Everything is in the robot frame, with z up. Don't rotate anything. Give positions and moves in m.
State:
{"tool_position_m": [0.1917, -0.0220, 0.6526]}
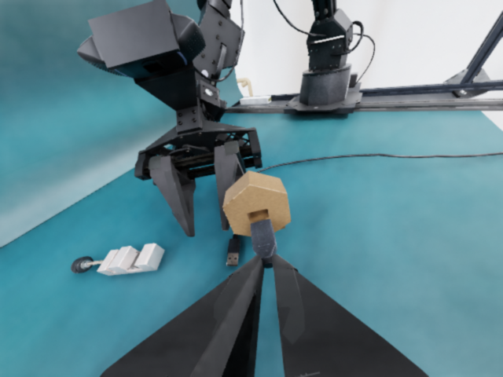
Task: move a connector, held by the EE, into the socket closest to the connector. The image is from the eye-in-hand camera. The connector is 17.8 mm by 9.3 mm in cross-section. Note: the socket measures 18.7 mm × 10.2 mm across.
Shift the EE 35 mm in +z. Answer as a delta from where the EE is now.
[0.0000, 0.0000, 0.0350]
